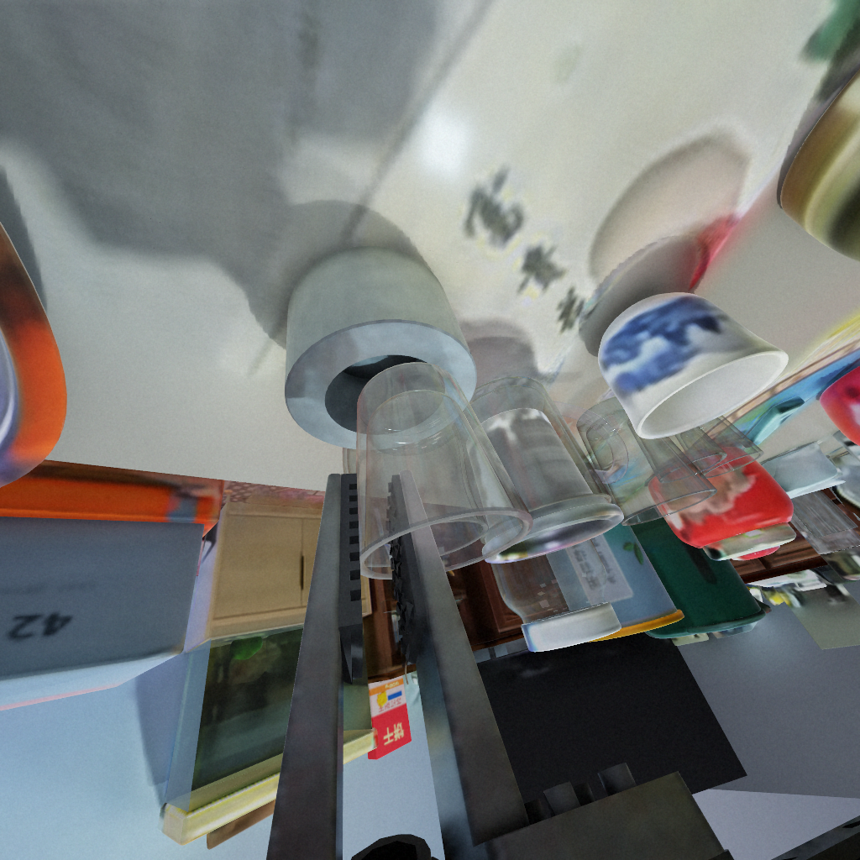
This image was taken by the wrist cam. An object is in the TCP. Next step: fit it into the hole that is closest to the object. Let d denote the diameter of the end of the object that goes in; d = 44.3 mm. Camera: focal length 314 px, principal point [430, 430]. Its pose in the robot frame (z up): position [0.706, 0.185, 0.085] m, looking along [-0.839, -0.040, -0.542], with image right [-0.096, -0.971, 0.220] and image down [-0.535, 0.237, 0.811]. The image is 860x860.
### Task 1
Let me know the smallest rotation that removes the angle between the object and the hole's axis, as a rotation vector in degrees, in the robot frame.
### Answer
[0, -3, 0]
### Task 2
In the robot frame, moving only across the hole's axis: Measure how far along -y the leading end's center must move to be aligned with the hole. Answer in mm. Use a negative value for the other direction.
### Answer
-8.1
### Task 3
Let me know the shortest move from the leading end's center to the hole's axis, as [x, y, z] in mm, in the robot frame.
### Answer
[-0.8, 8.1, 0.0]
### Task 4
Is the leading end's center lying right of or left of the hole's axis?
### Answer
Right
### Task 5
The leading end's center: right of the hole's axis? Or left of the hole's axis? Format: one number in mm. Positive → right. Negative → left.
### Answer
+8.0
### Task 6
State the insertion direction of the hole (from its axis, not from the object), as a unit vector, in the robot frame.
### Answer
[0.00, 0.00, -1.00]
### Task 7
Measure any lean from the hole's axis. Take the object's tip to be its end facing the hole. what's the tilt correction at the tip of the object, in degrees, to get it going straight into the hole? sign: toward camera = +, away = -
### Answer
+3°
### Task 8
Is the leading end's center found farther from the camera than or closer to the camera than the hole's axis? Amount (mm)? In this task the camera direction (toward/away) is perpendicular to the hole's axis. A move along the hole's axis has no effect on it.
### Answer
Closer, 1.2 mm
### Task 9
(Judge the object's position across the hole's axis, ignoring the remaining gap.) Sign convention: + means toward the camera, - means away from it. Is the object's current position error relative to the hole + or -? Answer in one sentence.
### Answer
The error is +.
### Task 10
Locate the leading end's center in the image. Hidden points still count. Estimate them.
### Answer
[409, 400]
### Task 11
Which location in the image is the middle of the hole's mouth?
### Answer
[387, 400]
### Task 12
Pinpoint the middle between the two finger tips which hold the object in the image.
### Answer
[370, 503]
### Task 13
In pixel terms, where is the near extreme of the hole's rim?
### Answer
[375, 356]
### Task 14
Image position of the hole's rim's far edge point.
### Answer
[395, 432]
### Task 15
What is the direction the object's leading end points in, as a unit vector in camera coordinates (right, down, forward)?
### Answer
[-0.22, -0.78, 0.59]
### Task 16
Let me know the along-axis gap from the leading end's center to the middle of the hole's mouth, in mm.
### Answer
3.1 mm
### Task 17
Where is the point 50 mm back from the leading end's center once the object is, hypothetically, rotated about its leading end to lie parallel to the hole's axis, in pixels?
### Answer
[441, 533]
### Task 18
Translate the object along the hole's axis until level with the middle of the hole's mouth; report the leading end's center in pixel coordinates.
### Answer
[407, 394]
